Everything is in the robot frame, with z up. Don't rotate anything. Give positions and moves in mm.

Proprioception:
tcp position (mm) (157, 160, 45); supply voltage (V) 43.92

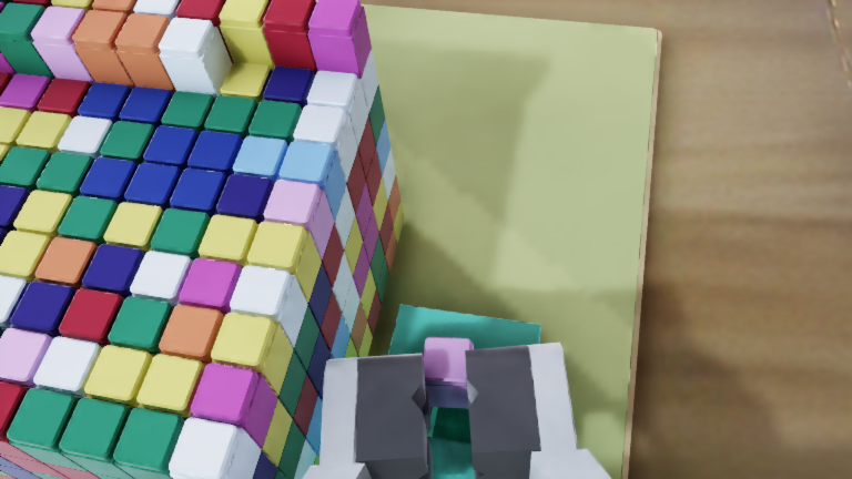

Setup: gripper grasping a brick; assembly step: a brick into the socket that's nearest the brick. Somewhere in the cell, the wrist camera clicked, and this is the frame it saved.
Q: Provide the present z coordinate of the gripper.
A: 45
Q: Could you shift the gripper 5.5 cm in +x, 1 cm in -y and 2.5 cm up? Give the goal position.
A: (212, 150, 70)
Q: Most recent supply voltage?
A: 43.92 V
